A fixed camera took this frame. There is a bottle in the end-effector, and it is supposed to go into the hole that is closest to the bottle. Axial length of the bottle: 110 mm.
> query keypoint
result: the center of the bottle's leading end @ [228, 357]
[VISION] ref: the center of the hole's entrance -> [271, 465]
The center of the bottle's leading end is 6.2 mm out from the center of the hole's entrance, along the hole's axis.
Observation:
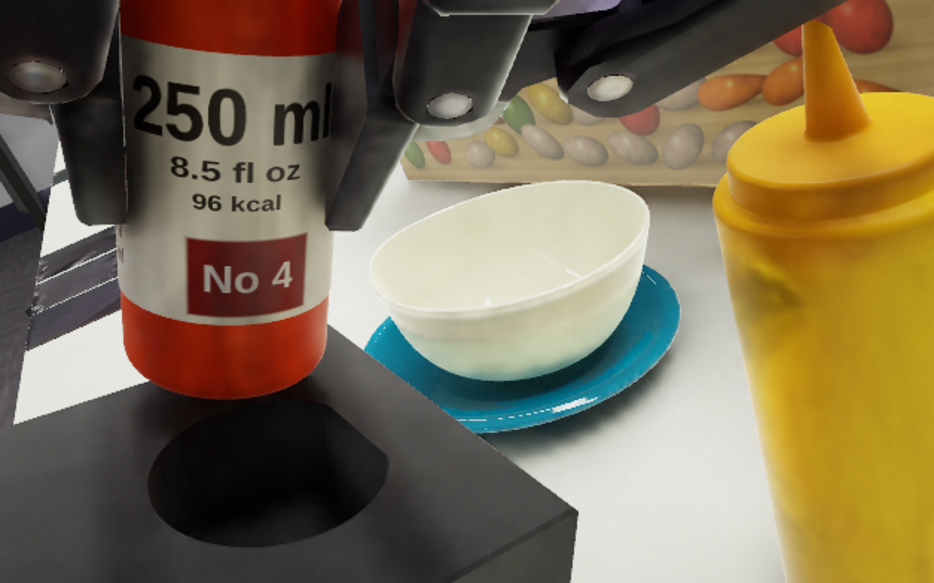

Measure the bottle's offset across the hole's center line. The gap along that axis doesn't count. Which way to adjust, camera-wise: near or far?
Near.
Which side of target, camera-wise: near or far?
Far.
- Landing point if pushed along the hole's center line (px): [232, 387]
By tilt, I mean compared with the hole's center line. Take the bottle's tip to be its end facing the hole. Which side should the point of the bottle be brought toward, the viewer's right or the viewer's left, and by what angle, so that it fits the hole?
The viewer's right, 6°
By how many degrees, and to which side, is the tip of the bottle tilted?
6° to the left
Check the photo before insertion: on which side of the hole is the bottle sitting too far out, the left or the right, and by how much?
The left, 4.7 mm
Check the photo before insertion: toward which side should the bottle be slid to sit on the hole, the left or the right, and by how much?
The right, 4.7 mm
